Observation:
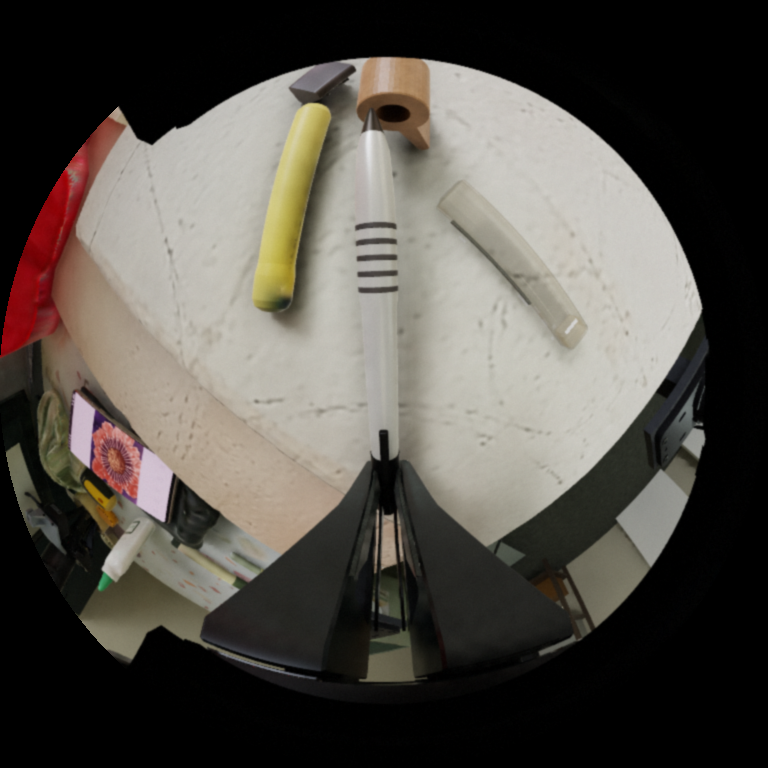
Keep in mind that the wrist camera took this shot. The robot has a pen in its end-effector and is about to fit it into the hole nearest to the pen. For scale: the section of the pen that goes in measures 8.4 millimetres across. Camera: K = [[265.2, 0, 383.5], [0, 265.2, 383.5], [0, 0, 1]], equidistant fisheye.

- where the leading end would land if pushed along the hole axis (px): (371, 103)
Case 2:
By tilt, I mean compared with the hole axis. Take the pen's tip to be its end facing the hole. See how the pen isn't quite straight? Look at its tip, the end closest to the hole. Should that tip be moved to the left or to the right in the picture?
Right
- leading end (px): (371, 107)
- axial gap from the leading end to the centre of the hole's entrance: 1.6 mm
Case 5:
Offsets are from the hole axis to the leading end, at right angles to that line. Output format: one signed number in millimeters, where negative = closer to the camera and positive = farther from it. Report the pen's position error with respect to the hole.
-4.6
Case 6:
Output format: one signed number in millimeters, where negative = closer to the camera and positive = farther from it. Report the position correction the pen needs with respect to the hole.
4.6
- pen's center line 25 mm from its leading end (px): (374, 184)
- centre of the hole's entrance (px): (393, 113)
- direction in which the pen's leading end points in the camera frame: [-0.03, -0.90, -0.43]
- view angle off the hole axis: 52.3°
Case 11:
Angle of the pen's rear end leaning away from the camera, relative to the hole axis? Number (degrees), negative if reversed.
4.8
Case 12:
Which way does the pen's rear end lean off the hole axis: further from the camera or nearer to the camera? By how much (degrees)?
further, 4.8°
